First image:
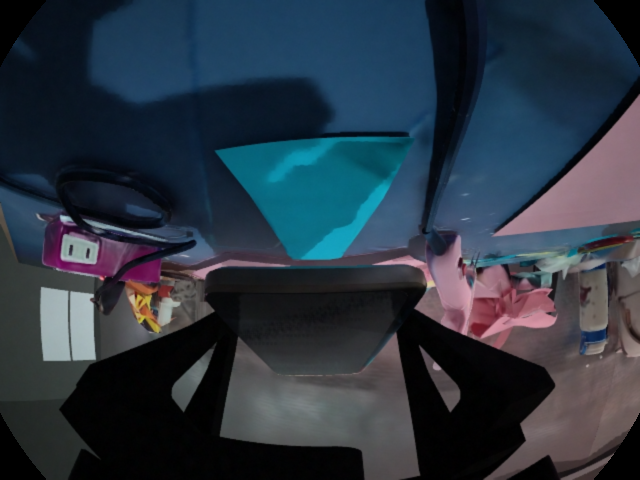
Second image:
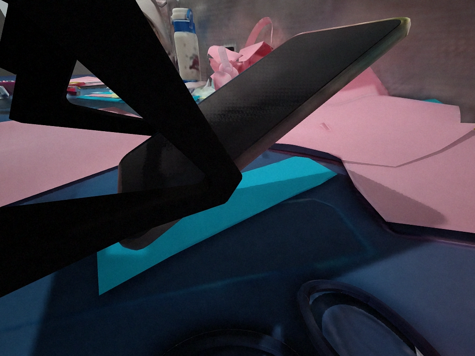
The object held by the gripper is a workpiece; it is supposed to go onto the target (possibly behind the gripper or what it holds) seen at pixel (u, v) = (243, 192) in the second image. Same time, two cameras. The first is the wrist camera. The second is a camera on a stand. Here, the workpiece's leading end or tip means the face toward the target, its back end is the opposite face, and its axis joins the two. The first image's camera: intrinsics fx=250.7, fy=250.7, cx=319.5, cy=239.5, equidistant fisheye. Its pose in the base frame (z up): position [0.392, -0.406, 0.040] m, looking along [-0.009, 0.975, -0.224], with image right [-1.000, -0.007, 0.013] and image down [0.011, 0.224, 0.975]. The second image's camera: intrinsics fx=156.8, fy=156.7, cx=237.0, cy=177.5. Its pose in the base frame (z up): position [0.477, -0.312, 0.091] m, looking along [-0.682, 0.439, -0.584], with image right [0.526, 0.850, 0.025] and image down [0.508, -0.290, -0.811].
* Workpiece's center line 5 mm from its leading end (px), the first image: (317, 349)
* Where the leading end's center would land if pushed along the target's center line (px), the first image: (316, 235)
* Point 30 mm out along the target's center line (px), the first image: (317, 283)
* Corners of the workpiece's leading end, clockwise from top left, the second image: (127, 168), (297, 45), (413, 33), (135, 259)
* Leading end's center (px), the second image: (247, 111)
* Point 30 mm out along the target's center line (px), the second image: (244, 161)
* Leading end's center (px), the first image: (317, 341)

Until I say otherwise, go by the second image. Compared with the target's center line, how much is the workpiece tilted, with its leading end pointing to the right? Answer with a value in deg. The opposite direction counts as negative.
22
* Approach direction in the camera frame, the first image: [-0.01, -0.97, 0.22]
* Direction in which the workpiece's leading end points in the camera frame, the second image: [0.37, 0.60, 0.71]
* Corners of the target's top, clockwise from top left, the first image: (211, 144), (418, 141), (343, 259), (291, 259)

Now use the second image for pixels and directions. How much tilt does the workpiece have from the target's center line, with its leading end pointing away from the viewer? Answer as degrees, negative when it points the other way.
16

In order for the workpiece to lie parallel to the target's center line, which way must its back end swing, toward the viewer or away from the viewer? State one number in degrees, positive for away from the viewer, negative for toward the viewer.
16
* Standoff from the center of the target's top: 66.0 mm

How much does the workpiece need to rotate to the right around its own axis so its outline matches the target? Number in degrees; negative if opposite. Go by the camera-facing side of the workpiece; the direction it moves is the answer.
0
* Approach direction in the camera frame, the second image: [-0.02, 0.81, 0.58]

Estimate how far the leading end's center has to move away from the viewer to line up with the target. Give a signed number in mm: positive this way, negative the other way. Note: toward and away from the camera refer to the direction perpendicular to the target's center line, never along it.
0.3
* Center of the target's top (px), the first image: (316, 235)
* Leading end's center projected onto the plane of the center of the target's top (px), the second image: (242, 192)
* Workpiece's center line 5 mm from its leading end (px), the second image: (245, 103)
